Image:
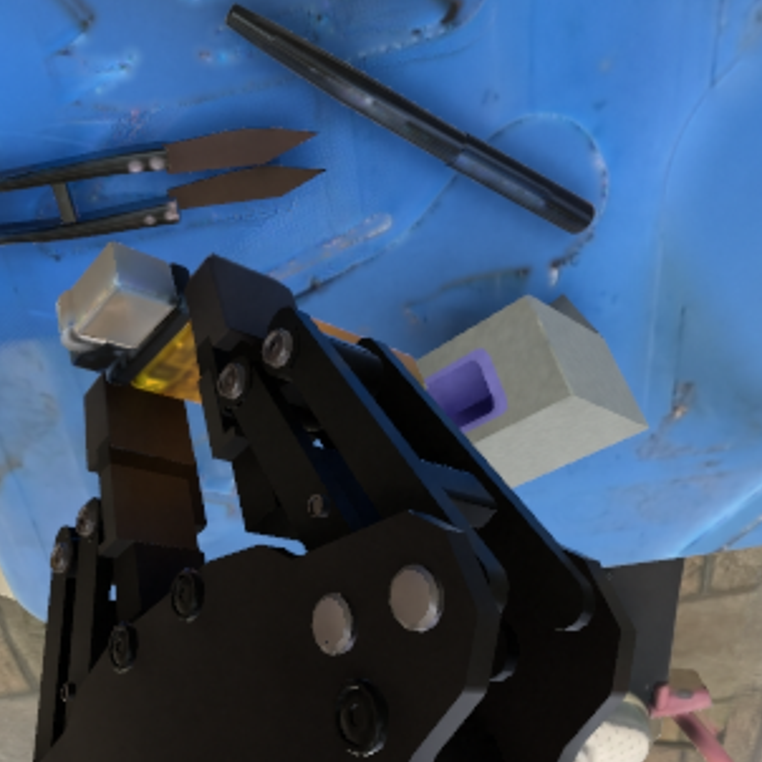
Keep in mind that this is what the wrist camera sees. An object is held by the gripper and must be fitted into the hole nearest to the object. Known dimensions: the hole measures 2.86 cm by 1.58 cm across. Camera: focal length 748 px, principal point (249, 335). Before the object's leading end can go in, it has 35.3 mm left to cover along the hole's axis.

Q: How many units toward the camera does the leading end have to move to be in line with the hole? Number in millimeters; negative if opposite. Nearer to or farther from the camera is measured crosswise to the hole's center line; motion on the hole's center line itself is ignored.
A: -9.2
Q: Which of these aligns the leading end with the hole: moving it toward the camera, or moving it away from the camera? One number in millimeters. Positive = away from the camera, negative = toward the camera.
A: 9.2
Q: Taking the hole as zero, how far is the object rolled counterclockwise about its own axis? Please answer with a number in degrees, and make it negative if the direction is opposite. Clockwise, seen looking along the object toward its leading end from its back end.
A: 6
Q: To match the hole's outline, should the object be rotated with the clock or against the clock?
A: with
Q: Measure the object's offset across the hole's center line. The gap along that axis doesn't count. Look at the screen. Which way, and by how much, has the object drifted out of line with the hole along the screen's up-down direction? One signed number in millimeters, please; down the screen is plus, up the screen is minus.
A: +2.9 mm
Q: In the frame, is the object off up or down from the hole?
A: down
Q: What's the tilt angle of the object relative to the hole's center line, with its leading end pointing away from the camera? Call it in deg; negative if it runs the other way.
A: -2
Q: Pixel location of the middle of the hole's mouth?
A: (442, 406)
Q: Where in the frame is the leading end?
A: (386, 400)
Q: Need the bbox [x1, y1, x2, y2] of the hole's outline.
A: [393, 356, 497, 454]
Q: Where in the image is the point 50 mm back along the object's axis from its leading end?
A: (222, 349)
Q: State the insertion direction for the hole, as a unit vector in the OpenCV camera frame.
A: [0.72, 0.25, 0.65]
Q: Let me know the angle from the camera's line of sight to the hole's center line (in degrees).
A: 34°
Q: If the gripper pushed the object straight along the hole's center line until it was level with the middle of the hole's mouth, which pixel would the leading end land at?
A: (467, 425)
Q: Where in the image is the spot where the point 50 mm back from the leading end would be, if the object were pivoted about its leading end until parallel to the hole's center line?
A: (226, 350)
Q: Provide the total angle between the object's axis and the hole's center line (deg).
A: 2°
